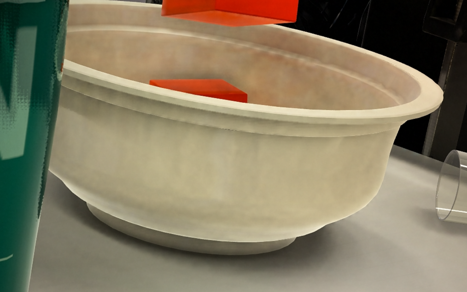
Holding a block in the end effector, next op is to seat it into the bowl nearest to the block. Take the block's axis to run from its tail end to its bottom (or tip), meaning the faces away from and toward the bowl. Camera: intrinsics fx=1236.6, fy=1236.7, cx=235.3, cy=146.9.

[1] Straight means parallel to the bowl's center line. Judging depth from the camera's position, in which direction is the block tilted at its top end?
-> Away from the camera's position
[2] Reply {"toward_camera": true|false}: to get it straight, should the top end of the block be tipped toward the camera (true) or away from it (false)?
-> {"toward_camera": true}
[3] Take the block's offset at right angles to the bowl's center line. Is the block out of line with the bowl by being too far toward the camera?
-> No
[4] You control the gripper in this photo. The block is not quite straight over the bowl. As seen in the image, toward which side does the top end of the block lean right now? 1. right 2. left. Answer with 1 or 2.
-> 2
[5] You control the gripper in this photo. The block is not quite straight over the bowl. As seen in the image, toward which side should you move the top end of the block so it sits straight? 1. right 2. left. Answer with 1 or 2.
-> 1
